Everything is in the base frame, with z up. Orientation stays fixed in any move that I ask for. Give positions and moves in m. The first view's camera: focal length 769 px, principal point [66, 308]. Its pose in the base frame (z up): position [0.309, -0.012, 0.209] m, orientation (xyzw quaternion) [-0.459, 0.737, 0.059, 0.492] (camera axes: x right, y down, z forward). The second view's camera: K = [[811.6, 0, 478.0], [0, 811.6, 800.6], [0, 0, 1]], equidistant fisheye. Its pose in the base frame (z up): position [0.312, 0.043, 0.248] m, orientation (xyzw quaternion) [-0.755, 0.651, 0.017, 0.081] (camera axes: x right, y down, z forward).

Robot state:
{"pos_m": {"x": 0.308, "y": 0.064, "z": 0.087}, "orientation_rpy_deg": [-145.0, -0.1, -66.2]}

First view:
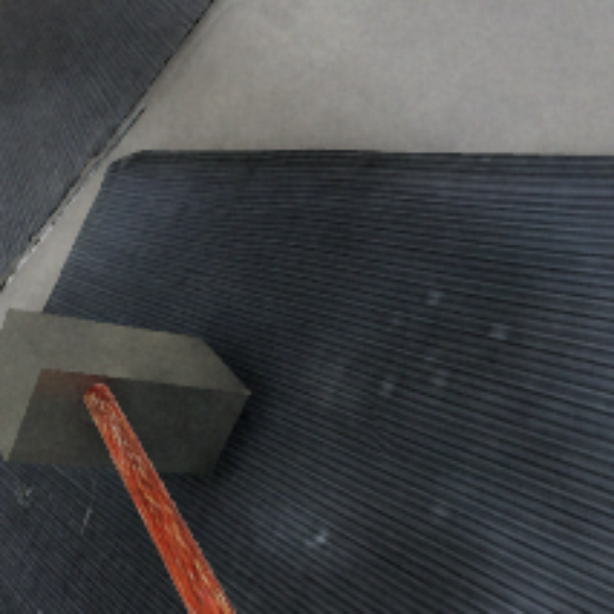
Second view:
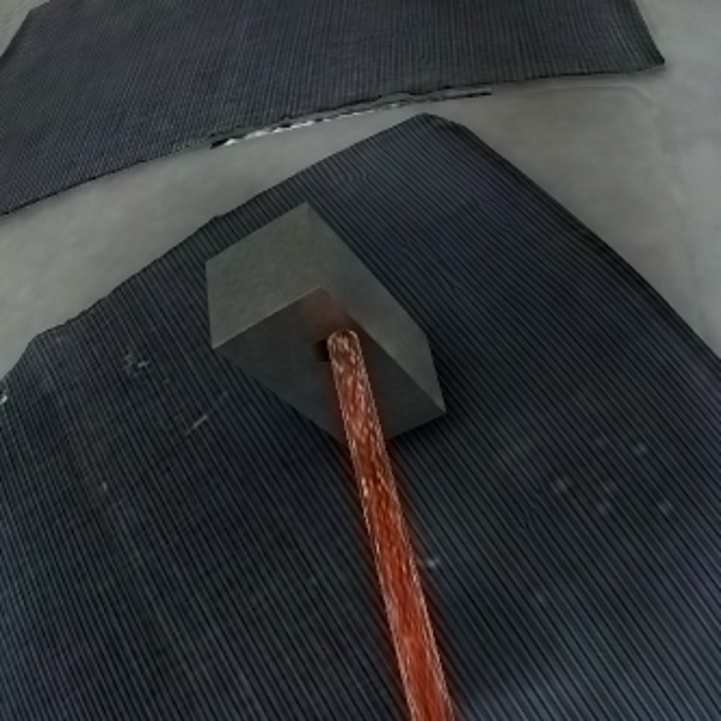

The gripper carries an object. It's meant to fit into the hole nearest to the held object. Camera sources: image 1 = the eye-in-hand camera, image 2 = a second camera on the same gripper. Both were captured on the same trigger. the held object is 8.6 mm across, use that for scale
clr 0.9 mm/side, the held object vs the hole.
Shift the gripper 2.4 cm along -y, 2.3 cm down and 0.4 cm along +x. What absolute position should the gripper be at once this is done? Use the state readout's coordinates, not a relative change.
{"x": 0.312, "y": 0.040, "z": 0.064}
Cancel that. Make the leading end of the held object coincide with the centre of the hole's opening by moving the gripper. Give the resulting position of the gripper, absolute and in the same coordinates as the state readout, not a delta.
{"x": 0.308, "y": 0.070, "z": 0.082}
